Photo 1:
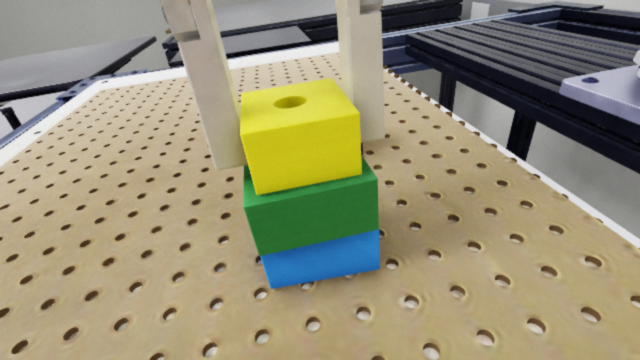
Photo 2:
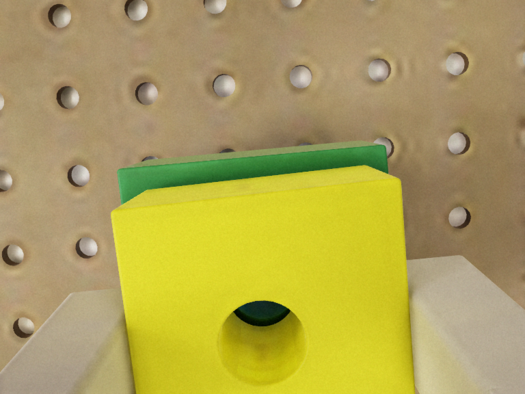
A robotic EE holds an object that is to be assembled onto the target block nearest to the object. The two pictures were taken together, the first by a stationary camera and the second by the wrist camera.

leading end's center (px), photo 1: [302, 157]
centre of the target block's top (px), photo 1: [301, 158]
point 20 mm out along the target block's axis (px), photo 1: [295, 123]
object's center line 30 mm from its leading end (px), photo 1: [293, 101]
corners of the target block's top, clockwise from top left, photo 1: [243, 143], [344, 124], [378, 179], [241, 207]
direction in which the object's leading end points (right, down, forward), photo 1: [0.10, 0.82, 0.56]
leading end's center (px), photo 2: [268, 292]
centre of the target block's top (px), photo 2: [266, 291]
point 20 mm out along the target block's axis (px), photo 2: [267, 322]
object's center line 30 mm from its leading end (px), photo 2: [271, 343]
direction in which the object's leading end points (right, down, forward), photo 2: [-0.01, -0.13, 0.99]
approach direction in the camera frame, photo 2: [0.00, -0.13, 0.99]
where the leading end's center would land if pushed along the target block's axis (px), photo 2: [268, 291]
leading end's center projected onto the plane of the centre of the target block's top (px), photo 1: [302, 158]
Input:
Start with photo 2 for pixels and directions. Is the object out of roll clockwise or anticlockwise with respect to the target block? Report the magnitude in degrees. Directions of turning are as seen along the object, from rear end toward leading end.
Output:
anticlockwise, 1 deg
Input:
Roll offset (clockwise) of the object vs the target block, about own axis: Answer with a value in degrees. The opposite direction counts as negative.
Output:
-1
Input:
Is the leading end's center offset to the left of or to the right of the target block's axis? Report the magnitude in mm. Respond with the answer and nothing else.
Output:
right, 0.4 mm
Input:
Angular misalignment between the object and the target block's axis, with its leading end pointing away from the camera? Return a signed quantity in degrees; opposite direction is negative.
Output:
0
